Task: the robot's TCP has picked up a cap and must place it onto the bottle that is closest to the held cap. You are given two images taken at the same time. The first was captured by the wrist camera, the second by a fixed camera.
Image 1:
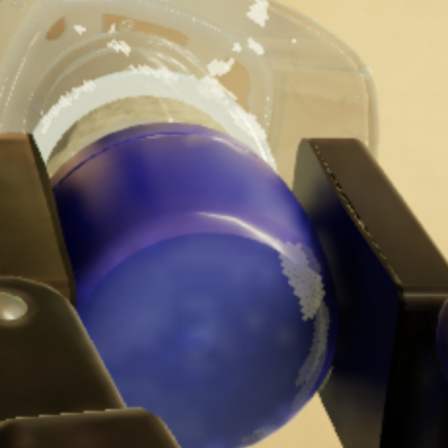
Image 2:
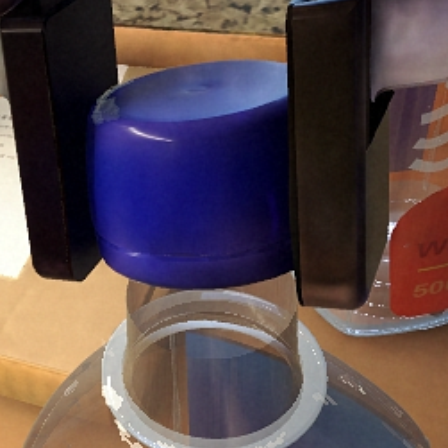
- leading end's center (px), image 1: (156, 243)
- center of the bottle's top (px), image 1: (150, 218)
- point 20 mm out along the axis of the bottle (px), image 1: (157, 239)
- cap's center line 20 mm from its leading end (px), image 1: (194, 338)
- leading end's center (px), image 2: (209, 241)
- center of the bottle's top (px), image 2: (209, 293)
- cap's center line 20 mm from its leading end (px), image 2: (198, 101)
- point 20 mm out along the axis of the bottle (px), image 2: (208, 192)
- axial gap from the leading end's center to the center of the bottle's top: 8.9 mm
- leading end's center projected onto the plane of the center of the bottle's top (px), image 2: (209, 284)
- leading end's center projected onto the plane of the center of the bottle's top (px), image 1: (153, 234)

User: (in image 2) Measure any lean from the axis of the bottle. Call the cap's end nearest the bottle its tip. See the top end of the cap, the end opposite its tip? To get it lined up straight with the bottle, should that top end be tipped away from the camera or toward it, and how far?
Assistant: Toward the camera, 22 degrees.

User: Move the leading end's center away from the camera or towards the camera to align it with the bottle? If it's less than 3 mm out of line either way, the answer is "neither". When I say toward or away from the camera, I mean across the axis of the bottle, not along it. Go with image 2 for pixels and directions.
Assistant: neither

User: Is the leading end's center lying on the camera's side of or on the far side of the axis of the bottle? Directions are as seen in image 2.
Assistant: far side

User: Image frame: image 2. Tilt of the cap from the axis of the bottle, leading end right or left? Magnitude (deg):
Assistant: right, 3°

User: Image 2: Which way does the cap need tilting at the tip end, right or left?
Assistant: Left
